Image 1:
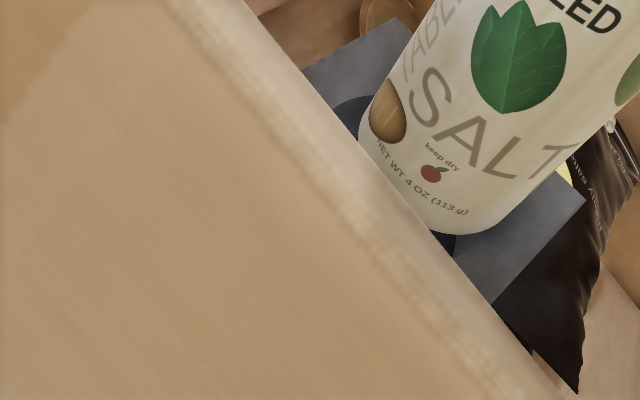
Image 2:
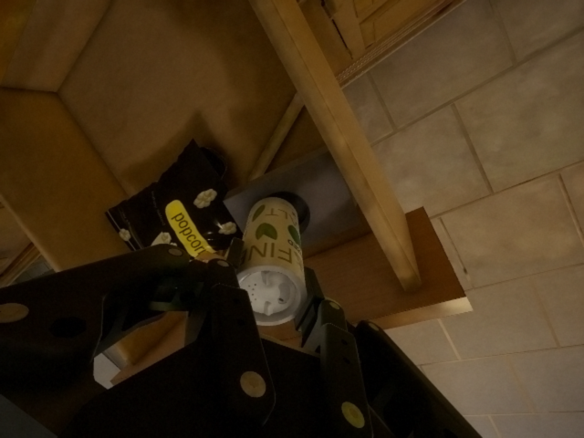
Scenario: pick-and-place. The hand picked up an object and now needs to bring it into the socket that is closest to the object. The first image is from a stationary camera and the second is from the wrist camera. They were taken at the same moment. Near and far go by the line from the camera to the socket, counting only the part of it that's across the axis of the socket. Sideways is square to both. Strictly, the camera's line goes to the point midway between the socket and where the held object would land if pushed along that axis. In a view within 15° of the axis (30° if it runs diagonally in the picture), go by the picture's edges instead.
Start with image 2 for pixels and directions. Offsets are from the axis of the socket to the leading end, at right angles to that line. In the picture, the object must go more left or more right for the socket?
More right
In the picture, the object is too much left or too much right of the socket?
Too much left
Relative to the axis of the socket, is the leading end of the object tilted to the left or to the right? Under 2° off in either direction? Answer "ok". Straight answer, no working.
ok
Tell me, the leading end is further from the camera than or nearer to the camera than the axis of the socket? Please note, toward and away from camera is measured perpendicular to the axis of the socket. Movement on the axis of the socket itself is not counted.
Further
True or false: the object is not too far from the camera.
False
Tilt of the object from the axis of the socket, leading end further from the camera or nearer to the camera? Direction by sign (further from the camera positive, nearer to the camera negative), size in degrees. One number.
-1
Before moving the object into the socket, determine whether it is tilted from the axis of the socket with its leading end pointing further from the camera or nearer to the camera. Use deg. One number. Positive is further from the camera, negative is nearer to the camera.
-1
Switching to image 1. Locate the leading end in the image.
(434, 163)
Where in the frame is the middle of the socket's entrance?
(405, 173)
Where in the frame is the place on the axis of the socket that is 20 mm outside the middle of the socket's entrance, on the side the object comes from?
(445, 122)
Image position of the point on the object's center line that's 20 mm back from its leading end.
(477, 110)
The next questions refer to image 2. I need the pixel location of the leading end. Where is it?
(273, 218)
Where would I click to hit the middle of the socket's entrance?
(283, 217)
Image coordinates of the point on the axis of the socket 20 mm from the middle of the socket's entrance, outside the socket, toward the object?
(283, 228)
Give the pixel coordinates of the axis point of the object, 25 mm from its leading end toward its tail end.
(272, 233)
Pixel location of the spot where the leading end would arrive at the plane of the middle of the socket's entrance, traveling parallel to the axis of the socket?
(273, 218)
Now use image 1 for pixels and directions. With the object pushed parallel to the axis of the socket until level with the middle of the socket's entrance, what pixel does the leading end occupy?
(432, 165)
